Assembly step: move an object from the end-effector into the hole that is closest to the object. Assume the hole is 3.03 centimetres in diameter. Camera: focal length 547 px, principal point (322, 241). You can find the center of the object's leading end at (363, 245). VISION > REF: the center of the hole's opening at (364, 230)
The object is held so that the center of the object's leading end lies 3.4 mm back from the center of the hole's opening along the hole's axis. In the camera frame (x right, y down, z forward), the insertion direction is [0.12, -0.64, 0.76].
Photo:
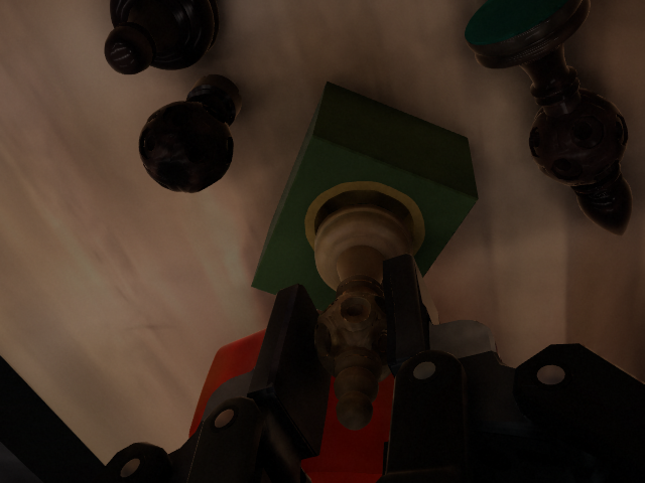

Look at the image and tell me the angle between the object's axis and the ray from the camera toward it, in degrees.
30
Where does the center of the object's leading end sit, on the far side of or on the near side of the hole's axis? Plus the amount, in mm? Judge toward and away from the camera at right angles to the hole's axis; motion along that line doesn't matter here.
2.9 mm to the far side
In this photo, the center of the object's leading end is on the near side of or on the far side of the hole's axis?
Far side
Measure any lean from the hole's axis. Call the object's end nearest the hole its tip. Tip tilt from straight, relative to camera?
10° away from the camera.
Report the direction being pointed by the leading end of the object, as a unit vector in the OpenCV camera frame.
[0.10, -0.49, 0.86]
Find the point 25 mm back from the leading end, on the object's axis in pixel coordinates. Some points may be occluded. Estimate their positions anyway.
(359, 292)
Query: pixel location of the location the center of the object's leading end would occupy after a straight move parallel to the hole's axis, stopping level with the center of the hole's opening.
(364, 238)
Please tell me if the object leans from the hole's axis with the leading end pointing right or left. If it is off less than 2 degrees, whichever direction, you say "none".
none
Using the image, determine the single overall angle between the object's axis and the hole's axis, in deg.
10
